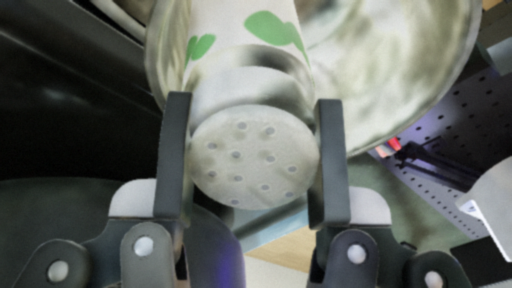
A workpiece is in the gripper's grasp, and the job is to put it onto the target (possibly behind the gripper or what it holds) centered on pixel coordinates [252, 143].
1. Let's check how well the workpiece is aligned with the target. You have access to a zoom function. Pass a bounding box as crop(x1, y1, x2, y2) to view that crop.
crop(160, 30, 390, 260)
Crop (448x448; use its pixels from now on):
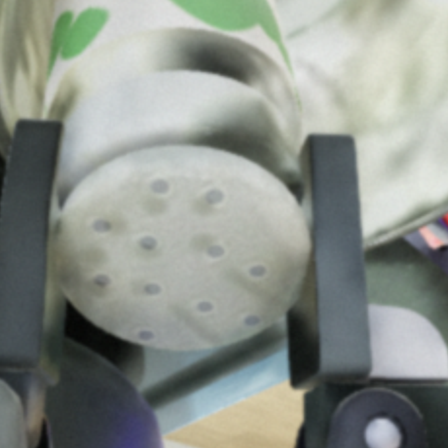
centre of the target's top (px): (180, 221)
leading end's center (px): (182, 247)
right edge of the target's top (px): (308, 210)
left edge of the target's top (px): (52, 232)
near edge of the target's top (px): (172, 126)
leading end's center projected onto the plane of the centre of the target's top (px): (180, 223)
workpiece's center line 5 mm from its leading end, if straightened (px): (184, 274)
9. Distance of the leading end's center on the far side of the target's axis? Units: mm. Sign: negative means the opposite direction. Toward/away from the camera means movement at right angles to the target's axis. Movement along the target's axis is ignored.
0.4
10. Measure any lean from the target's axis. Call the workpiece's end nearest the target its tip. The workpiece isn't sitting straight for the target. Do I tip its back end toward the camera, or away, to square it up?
Away
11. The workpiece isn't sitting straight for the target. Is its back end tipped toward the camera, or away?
Toward
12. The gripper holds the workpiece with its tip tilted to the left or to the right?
The tip is tilted to the right.
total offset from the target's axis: 0.5 mm
